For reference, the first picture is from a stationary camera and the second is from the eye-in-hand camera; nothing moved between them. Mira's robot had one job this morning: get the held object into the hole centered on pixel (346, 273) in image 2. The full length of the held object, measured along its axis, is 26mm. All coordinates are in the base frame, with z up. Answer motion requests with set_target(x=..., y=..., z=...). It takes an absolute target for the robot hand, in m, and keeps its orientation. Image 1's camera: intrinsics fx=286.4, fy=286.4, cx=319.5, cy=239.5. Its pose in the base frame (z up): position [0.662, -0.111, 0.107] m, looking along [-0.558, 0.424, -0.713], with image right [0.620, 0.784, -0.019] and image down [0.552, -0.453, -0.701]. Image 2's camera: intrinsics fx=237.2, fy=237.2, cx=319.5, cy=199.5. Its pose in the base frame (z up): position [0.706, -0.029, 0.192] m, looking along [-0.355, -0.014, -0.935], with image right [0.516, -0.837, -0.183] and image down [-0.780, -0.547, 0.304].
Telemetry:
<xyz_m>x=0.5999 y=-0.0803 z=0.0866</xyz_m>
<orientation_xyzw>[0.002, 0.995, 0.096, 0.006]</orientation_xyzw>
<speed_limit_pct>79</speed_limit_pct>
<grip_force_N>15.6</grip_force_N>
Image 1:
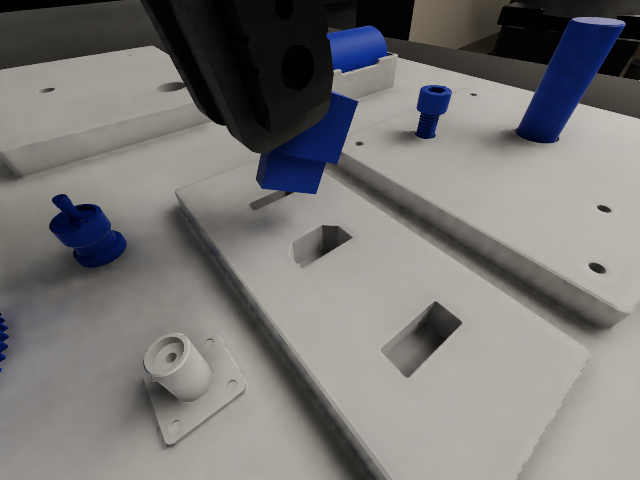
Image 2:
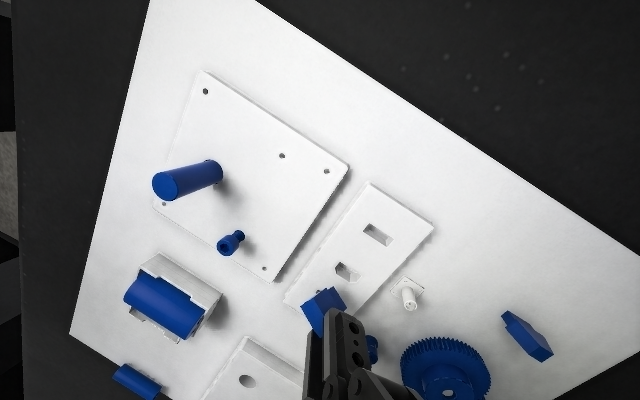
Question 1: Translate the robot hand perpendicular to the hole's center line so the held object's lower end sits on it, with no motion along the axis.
set_target(x=0.6128, y=-0.0792, z=0.0866)

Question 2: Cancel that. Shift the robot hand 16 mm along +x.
set_target(x=0.6159, y=-0.0803, z=0.0866)
